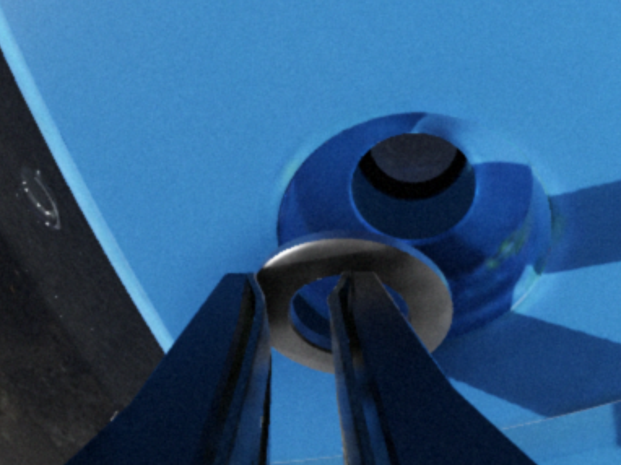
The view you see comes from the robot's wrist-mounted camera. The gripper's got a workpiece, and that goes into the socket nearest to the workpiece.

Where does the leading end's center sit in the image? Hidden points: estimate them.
(350,304)
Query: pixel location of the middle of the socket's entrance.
(415,242)
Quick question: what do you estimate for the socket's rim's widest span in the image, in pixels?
273 px
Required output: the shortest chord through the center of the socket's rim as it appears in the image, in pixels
227 px
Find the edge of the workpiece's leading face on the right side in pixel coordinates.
(451,308)
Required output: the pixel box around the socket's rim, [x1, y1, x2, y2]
[278, 114, 550, 343]
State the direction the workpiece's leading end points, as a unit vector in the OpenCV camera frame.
[0.12, -0.55, 0.82]
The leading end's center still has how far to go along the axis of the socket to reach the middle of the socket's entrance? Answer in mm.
4 mm
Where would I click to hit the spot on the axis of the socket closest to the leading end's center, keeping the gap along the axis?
(416,256)
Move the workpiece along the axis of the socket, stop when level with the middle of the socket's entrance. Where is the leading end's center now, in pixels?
(352,290)
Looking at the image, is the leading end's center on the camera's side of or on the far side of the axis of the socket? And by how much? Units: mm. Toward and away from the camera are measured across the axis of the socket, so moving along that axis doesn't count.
Far side, 9 mm
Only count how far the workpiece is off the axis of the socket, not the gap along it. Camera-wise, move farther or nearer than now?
Nearer
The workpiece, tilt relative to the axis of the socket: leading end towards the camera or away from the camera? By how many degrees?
Towards, 8°
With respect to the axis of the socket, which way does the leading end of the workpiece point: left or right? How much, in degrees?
0°
